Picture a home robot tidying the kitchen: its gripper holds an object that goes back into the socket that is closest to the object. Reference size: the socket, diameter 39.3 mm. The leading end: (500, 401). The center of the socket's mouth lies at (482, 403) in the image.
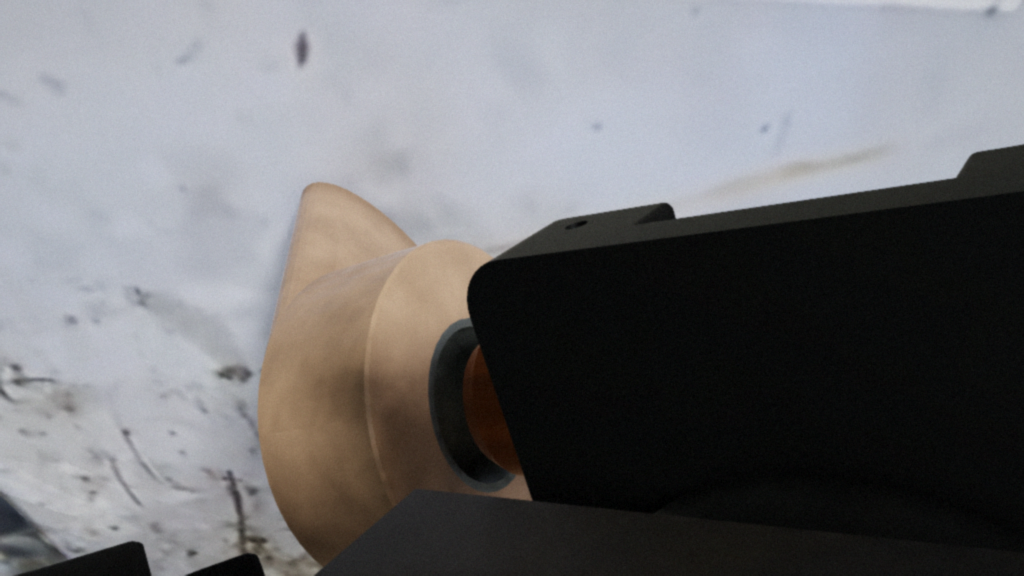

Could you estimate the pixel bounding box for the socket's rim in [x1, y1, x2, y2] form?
[434, 326, 525, 483]
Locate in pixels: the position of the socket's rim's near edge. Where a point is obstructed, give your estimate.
(435, 411)
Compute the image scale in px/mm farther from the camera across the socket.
2.2
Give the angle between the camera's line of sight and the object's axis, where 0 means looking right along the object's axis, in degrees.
56°
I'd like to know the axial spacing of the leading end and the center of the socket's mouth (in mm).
7.8 mm
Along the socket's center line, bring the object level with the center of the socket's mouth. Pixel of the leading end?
(474, 405)
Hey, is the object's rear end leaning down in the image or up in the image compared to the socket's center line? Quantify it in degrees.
Down, 1°
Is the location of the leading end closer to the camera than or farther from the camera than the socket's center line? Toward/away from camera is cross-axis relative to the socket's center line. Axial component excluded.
Closer
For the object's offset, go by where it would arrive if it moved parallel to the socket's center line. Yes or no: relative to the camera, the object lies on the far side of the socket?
No
